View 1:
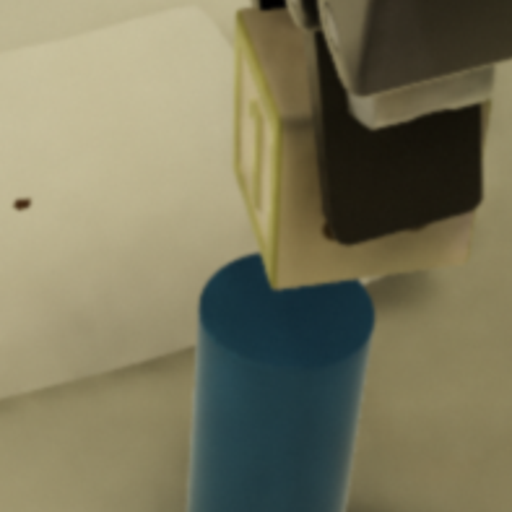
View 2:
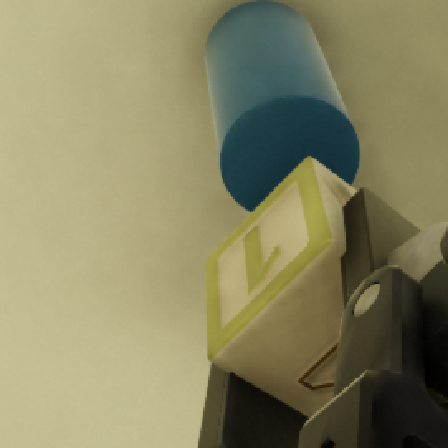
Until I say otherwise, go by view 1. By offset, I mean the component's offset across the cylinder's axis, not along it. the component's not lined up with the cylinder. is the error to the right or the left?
to the right
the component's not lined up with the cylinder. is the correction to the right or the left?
to the left
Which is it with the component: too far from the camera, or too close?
Too close to the camera, 2 mm.
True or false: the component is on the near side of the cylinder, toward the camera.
True
